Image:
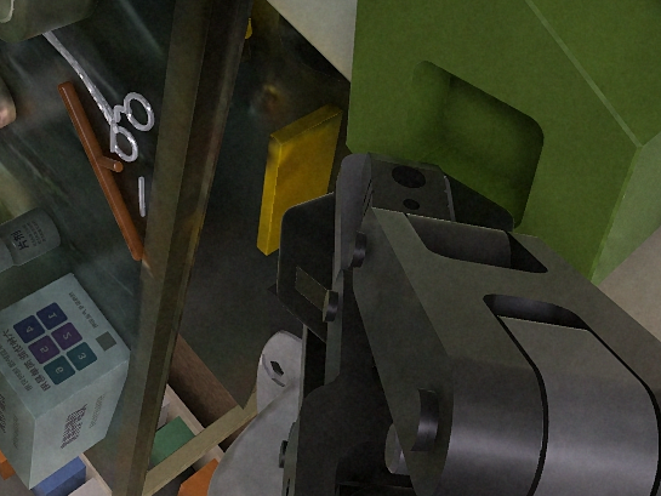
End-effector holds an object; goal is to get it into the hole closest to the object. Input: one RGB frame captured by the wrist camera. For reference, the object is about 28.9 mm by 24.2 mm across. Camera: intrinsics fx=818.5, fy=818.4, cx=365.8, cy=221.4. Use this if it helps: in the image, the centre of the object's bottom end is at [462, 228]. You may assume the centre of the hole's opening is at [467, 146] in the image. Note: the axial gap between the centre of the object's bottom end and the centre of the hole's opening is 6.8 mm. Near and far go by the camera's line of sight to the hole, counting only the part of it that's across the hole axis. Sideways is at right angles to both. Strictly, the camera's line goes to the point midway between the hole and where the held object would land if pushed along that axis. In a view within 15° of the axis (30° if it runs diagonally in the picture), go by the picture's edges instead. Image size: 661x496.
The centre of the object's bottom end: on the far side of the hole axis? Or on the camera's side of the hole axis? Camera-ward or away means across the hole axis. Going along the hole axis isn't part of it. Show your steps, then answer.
Leading end at [462, 228], hole at [467, 146]
Gap along the axis ≈ 6.8 mm
Pushed straight in, it lands at [481, 214]
Its miss has a component of 28.2 px away from the camera
Scale that way ≈ 3.07 px/mm
Offset = 28.2 / 3.07 = 9.2 mm
Answer: Far side
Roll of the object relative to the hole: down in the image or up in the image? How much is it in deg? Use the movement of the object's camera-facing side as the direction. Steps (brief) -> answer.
Across its leading end, its midline runs from [419, 200] to [509, 259]
Matched to the hole, that would run from [420, 195] to [508, 264]
So it's rolled about 6° up in the image
Answer: 6 degrees up
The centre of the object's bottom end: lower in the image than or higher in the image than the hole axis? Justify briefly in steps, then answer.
Leading end at [462, 228], hole at [467, 146]
Gap along the axis ≈ 6.8 mm
Pushed straight in, it lands at [481, 214]
Its miss has a component of 64.2 px down in the image
Scale that way ≈ 4.51 px/mm
Offset = 64.2 / 4.51 = 14.2 mm
Answer: Lower
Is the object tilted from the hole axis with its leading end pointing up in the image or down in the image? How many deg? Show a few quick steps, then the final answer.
Leading end at [462, 228]
30 mm back along its center line: [361, 272]
If it were straight, that would be at [370, 297]
The difference has a component of 25.1 px up in the image
At about 5.0 px/mm, that's 25.1 / 5.0 = 5.0 mm
Its rear end leans asin(5.0 / 30) = 10° that way, so its leading end points down in the image
Answer: 10 degrees down
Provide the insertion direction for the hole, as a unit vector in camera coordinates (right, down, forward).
[0.68, -0.45, 0.57]
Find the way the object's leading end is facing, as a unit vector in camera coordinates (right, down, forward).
[0.74, -0.29, 0.61]
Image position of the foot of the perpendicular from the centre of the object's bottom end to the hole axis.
[447, 158]
